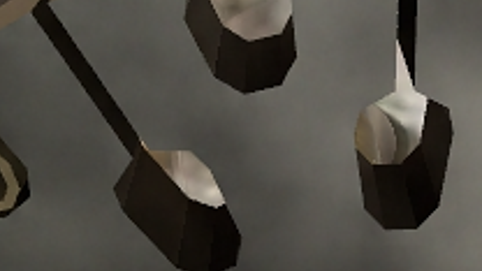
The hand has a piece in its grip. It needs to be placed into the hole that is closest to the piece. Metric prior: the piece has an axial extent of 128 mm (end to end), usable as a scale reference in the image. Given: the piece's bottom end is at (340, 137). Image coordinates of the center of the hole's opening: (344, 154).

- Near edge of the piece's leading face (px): (331, 107)
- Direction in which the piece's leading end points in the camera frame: [-0.09, -0.46, 0.88]
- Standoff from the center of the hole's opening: 3 mm

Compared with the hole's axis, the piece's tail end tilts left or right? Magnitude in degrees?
4 degrees left

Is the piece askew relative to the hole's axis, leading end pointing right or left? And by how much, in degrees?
4 degrees right

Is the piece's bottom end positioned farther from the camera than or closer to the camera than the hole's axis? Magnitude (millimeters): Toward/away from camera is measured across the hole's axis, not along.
6 mm closer

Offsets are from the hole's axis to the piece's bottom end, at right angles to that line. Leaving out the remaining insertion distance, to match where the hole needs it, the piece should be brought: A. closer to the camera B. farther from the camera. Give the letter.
B
